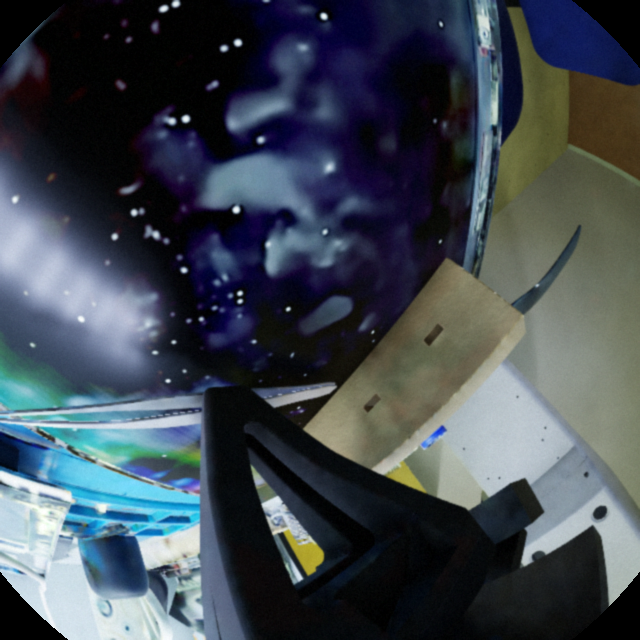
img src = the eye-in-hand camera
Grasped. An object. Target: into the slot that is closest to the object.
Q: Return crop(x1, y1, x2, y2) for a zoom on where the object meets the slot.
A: crop(230, 320, 380, 470)
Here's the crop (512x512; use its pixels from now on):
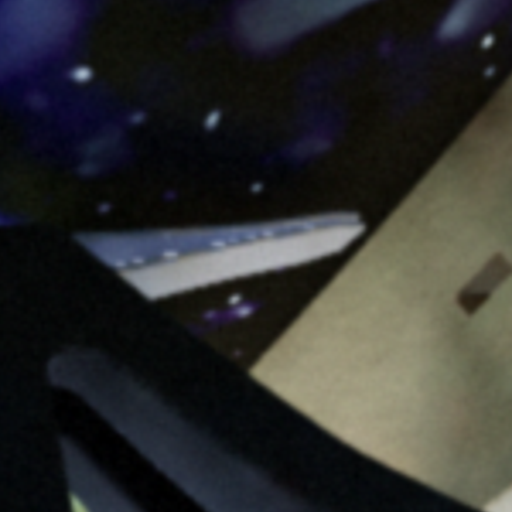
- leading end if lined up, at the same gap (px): (410, 286)

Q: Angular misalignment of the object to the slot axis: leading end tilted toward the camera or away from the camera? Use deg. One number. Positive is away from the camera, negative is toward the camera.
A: 0

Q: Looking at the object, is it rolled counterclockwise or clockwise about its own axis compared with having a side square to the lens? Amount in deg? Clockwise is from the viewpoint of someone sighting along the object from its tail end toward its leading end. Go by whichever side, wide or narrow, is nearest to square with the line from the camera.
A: 25 degrees counterclockwise

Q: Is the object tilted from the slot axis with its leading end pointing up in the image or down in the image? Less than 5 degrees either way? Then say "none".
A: up

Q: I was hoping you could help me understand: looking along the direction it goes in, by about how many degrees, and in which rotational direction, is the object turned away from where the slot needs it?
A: 8° clockwise

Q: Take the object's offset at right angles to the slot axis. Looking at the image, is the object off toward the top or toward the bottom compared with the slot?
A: It's off toward the top of the image.

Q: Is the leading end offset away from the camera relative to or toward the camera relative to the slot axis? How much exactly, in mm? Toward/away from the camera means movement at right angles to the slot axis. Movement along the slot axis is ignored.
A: 9.8 mm away
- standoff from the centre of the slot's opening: 16.4 mm
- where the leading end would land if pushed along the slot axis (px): (424, 235)
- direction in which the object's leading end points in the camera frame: [0.67, 0.06, 0.74]
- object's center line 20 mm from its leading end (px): (233, 253)
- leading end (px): (348, 231)
